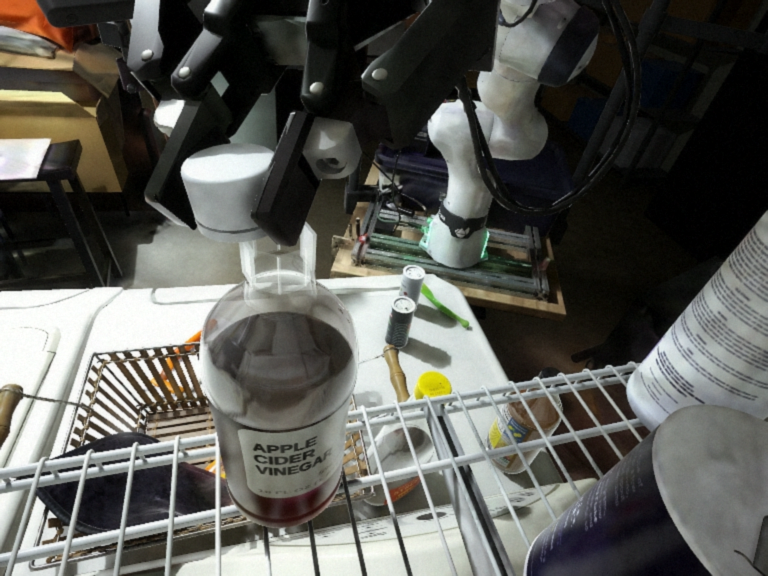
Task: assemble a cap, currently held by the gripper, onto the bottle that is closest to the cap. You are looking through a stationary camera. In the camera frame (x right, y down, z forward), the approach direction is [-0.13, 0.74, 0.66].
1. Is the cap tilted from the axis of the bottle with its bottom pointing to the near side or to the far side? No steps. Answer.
near side

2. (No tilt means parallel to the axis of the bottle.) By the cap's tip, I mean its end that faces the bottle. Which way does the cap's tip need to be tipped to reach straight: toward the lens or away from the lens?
Away from the lens, by 3°.

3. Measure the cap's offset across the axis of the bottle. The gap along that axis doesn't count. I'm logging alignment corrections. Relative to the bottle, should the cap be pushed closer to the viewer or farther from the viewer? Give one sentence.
It should be pushed closer to the viewer.

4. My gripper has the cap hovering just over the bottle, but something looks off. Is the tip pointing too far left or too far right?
Too far right.

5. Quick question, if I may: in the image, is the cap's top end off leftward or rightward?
It is off 6° leftward.
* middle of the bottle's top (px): [278, 233]
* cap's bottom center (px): [244, 217]
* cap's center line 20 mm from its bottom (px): [232, 162]
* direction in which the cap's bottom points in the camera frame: [-0.01, 0.76, 0.65]
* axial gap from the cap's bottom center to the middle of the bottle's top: 4.1 mm
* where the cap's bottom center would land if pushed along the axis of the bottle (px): [245, 227]
